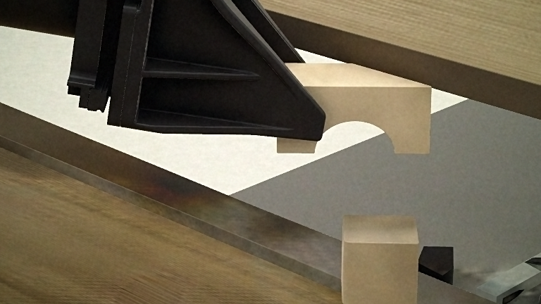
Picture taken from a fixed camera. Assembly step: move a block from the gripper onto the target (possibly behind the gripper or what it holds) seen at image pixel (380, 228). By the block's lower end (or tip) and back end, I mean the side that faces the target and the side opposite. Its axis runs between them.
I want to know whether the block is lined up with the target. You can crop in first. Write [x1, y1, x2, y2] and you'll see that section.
[210, 54, 460, 304]
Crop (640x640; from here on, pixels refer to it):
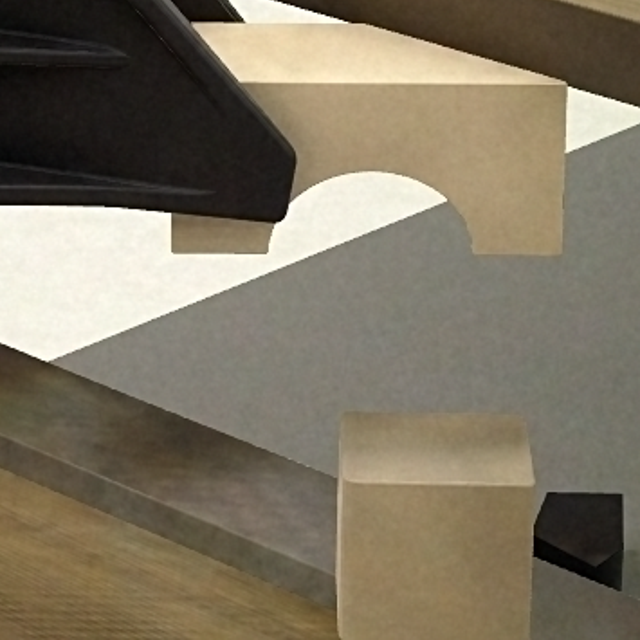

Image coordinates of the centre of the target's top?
(435, 446)

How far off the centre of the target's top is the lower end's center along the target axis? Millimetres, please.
33.3 mm

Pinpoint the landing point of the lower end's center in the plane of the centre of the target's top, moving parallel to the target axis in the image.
(359, 411)

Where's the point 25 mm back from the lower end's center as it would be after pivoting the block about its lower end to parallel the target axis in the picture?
(367, 75)

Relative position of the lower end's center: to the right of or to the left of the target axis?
Left

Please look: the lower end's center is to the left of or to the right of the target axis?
Left

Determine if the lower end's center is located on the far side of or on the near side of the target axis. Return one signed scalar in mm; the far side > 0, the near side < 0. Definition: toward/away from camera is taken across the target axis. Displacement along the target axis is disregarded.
13.0

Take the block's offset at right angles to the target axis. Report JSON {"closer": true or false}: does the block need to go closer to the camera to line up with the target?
{"closer": true}
